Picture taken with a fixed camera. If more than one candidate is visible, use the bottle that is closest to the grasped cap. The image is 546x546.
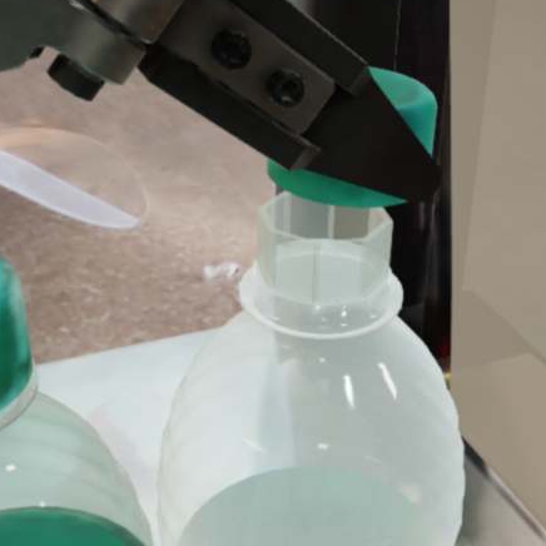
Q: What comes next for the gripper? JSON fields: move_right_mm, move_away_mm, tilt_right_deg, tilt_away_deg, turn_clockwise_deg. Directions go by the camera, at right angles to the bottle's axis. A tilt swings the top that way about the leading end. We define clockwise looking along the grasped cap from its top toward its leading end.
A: {"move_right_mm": -3.9, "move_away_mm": -6.3, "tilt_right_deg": -2, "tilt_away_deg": -1, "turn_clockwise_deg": 0}
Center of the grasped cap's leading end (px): (347, 175)
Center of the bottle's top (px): (325, 214)
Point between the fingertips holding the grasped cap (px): (398, 161)
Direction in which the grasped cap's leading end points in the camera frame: [-0.12, 0.87, 0.48]
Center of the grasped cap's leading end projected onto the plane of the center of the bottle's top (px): (346, 201)
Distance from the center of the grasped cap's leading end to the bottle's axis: 7.4 mm
